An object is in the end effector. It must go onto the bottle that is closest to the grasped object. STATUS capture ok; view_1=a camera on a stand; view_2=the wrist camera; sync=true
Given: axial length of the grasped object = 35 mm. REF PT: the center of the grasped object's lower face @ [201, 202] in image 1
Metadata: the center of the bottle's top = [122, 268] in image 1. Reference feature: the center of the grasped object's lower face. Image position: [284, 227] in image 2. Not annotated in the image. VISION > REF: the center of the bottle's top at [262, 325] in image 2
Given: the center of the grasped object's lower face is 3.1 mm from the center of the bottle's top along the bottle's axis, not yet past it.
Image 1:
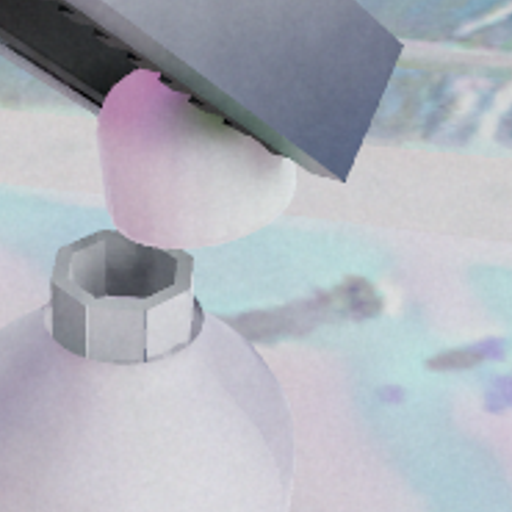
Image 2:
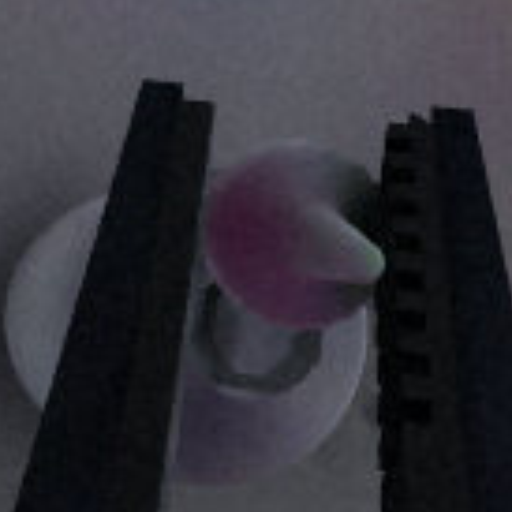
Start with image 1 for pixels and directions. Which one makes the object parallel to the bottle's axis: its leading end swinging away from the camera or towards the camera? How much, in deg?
Towards, 3 deg
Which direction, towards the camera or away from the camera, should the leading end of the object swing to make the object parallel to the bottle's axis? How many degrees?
Towards, 3 deg
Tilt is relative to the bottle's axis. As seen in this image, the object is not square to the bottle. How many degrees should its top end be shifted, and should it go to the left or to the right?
8 degrees, to the right
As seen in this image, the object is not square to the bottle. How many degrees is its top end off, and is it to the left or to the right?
8 degrees, to the left
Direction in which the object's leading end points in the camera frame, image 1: [0.17, 0.83, 0.53]
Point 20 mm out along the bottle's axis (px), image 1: [123, 60]
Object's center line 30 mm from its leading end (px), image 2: [345, 254]
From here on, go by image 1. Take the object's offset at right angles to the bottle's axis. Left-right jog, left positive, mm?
6.8 mm
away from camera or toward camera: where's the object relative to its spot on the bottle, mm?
away from camera, 6.0 mm
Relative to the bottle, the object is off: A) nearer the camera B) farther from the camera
B
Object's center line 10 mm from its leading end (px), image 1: [188, 106]
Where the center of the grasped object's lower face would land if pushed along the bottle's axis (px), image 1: [200, 232]
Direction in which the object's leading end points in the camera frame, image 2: [-0.10, 0.14, 0.99]
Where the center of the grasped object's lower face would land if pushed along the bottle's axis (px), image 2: [276, 230]
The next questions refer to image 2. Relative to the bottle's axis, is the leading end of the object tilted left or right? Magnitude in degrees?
Right, 5 deg
